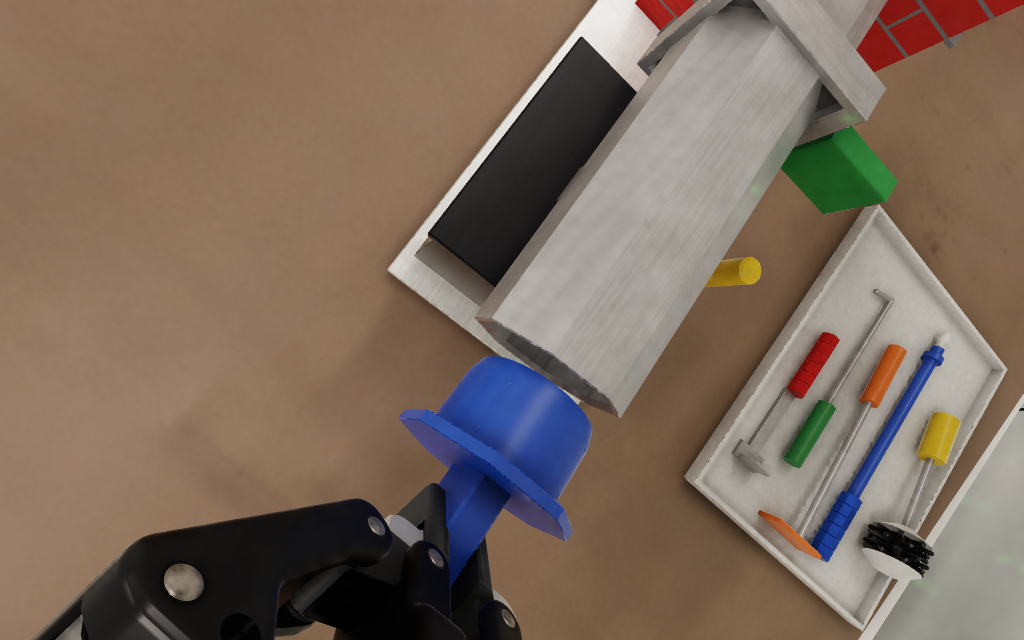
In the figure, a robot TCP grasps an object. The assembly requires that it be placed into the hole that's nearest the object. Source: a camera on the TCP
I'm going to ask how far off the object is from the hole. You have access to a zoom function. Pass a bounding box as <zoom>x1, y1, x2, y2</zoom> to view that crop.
<zoom>390, 270, 690, 570</zoom>
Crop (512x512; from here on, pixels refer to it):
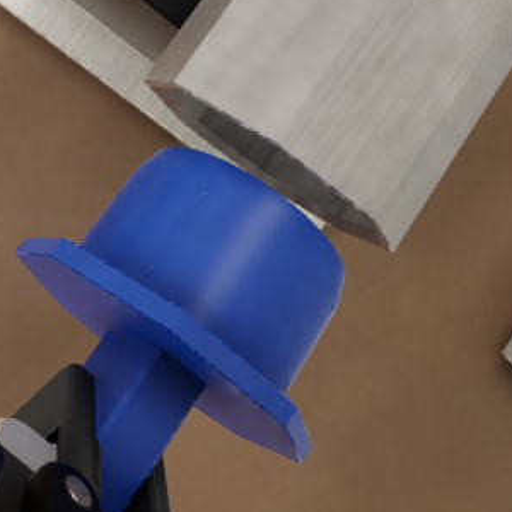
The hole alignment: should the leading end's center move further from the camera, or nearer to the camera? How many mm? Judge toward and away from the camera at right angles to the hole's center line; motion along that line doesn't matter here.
Unclear from this view: probably between 7.0 mm nearer and 4.0 mm further. I'd look again from closer, or from another side.
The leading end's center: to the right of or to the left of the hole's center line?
right
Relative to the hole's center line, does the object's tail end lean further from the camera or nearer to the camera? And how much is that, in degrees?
14.1° nearer
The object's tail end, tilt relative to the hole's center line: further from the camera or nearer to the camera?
nearer
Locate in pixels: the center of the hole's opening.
(264, 164)
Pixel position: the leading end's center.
(247, 218)
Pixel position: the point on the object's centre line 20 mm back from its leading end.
(192, 299)
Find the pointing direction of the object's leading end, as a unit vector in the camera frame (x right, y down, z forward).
[0.56, -0.73, 0.40]
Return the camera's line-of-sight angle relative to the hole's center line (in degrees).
82.5
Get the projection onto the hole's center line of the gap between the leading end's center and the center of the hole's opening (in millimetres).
11.1
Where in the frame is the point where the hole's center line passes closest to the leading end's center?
(234, 209)
